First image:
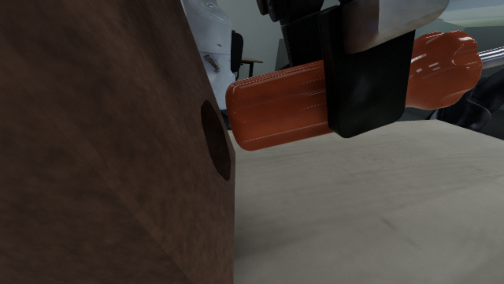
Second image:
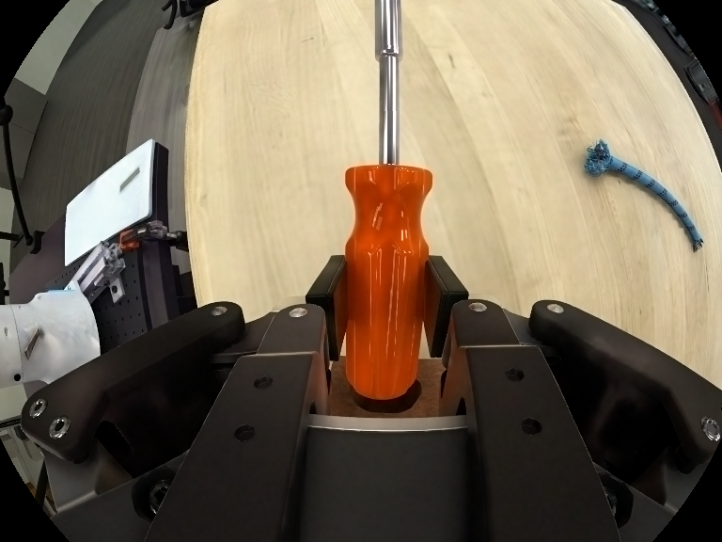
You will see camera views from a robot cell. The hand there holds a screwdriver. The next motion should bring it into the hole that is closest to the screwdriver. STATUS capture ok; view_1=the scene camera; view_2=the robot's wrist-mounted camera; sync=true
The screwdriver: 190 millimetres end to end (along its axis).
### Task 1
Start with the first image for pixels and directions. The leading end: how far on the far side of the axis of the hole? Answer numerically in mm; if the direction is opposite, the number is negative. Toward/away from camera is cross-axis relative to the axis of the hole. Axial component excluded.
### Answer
-0.3
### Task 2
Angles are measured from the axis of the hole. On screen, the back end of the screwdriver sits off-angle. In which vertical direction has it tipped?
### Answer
Down
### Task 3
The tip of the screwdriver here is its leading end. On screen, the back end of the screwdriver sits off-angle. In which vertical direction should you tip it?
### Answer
Up
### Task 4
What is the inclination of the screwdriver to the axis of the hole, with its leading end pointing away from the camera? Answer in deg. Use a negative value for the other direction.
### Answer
-1
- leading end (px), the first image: (231, 120)
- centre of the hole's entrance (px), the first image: (218, 140)
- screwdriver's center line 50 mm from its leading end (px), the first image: (351, 91)
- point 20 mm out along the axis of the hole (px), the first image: (264, 128)
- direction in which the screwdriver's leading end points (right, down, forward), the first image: [-0.97, 0.23, 0.03]
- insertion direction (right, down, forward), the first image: [-0.96, 0.26, 0.06]
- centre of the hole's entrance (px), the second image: (384, 387)
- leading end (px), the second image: (380, 383)
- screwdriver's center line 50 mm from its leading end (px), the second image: (386, 270)
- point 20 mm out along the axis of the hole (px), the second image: (387, 352)
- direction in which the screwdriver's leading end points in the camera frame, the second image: [-0.01, 0.96, 0.27]
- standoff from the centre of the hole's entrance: 7.9 mm
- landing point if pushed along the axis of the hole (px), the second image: (379, 396)
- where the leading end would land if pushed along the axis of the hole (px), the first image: (213, 125)
